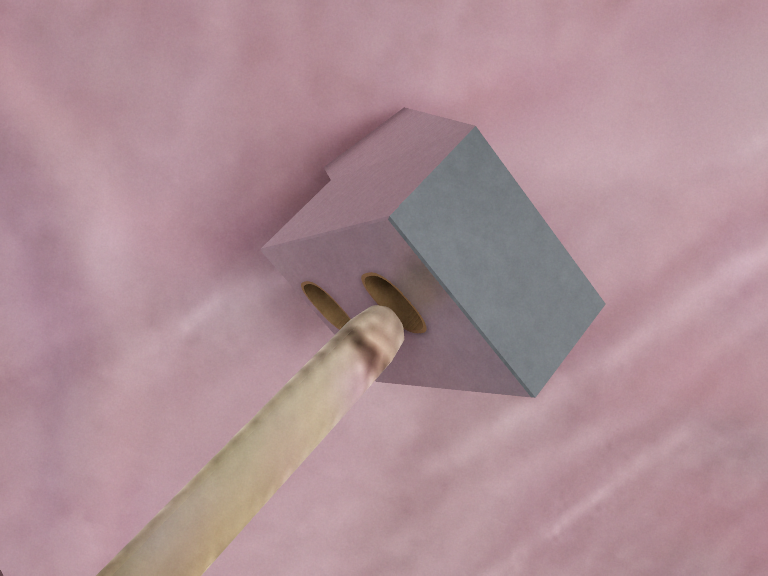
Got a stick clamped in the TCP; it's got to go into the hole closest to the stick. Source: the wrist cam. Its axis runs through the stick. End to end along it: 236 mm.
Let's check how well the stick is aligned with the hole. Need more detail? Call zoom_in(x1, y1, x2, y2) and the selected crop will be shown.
zoom_in(230, 200, 490, 460)
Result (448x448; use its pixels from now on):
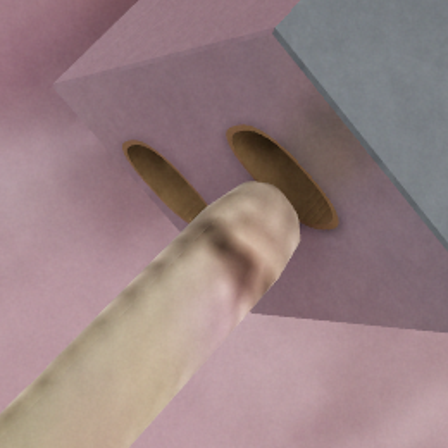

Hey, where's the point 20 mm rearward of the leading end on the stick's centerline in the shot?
(198, 289)

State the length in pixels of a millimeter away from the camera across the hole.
2.6

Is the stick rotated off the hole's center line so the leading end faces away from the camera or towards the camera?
Away

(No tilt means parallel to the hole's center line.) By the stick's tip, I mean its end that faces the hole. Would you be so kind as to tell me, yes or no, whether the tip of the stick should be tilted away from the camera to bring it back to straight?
No

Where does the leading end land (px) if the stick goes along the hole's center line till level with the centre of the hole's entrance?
(287, 194)

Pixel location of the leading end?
(277, 205)

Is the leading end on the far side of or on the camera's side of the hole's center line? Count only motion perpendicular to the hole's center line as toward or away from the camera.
Far side

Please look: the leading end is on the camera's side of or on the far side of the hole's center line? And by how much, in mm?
3 mm to the far side

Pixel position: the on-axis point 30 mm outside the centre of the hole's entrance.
(148, 326)

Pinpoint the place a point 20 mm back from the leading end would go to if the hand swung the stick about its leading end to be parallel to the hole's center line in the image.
(190, 302)

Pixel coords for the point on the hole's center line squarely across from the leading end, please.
(271, 189)
